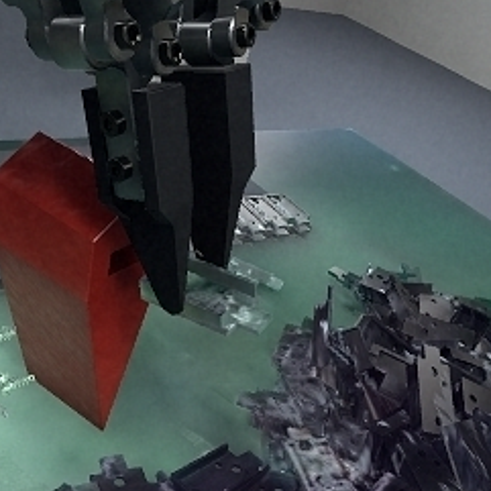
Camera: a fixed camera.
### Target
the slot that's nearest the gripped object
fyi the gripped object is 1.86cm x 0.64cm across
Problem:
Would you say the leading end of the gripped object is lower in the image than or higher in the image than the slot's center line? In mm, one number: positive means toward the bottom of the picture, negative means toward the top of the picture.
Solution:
0.9

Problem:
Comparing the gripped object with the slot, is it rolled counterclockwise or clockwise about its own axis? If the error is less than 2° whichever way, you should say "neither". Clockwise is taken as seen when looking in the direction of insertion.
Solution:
counterclockwise

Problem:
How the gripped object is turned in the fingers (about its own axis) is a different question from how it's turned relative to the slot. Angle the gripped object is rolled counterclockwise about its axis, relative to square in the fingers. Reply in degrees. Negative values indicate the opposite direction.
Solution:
7

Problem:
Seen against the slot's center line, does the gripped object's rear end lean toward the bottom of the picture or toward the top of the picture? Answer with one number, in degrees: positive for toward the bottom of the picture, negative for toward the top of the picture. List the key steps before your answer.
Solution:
Leading end at [158, 273]
30 mm back along its center line: [242, 308]
If it were straight, that would be at [238, 324]
The difference has a component of 15.3 px toward the top of the picture
At about 3.55 px/mm, that's 15.3 / 3.55 = 4.3 mm
Its rear end leans asin(4.3 / 30) = 8° that way, so its leading end points toward the bottom of the picture
=> -8

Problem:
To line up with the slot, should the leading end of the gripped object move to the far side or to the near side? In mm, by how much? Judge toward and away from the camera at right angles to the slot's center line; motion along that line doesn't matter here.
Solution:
near side, 3.6 mm

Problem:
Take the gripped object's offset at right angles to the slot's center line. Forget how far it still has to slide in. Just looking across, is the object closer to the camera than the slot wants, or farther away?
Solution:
farther away

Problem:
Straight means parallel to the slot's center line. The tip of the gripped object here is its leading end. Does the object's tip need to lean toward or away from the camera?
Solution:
It needs to lean toward the camera.

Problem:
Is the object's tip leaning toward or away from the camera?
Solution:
It's leaning away from the camera.
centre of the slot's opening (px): [132, 254]
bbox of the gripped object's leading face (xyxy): [137, 250, 177, 298]
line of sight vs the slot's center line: 59°
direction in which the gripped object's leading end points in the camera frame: [-0.83, -0.39, 0.40]

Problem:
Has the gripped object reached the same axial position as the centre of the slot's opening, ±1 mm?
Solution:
no
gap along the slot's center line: 8.9 mm
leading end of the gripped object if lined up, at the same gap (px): [155, 268]
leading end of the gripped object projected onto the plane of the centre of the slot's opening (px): [136, 260]
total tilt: 10°
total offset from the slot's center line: 3.7 mm
